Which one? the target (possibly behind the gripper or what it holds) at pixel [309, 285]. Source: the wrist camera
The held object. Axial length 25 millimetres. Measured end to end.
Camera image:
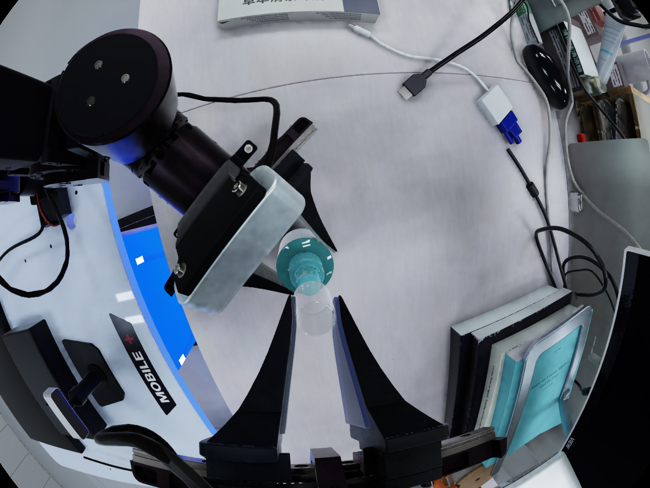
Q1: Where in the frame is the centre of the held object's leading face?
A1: [312, 298]
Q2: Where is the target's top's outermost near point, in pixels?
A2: [307, 274]
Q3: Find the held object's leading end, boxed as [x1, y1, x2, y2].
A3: [293, 280, 330, 314]
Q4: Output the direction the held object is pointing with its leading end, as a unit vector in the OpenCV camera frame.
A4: [-0.13, -0.22, 0.97]
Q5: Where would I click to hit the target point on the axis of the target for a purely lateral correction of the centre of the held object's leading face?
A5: [312, 298]
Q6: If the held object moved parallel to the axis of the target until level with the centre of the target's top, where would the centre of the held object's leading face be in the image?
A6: [309, 284]
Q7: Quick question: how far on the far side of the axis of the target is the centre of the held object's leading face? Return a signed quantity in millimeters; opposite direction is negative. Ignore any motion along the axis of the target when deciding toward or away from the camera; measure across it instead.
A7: -0.4
